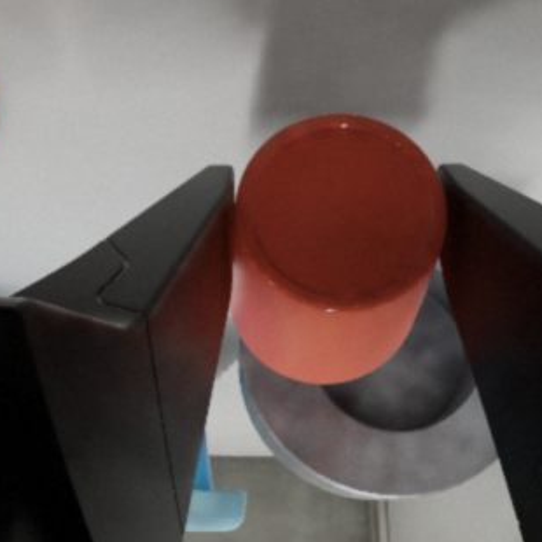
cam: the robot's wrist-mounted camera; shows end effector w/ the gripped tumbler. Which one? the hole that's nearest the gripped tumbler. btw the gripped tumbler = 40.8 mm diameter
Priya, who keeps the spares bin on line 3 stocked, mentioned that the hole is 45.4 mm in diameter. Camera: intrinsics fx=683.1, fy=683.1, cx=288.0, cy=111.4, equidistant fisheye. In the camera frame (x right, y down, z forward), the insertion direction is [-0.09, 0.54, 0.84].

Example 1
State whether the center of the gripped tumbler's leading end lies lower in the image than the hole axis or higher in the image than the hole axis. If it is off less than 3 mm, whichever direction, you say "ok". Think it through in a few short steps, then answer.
Leading end at (323, 290), hole at (399, 342)
Gap along the axis ≈ 23.5 mm
Pushed straight in, it lands at (310, 319)
Its miss has a component of 22.9 px up in the image
Scale that way ≈ 3.86 px/mm
Offset = 22.9 / 3.86 = 5.9 mm
So: higher

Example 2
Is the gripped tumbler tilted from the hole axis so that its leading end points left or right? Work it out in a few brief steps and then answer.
Leading end at (323, 290)
50 mm back along its center line: (341, 213)
If it were straight, that would be at (368, 187)
The difference has a component of 28.1 px left
At about 6.64 px/mm, that's 28.1 / 6.64 = 4.2 mm
Its back end leans asin(4.2 / 50) = 5° that way, so its leading end points right
So: right

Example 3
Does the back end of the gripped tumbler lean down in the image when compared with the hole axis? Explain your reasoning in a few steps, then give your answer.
Leading end at (323, 290)
50 mm back along its center line: (341, 213)
If it were straight, that would be at (368, 187)
The difference has a component of 25.7 px down in the image
At about 6.1 px/mm, that's 25.7 / 6.1 = 4.2 mm
Its back end leans asin(4.2 / 50) = 5° that way, so its leading end points up in the image
So: yes

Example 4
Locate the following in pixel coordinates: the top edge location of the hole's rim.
(393, 257)

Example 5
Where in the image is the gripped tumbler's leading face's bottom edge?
(325, 384)

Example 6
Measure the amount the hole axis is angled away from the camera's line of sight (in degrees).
19

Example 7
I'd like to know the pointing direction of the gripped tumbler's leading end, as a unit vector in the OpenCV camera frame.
[0.00, 0.47, 0.88]
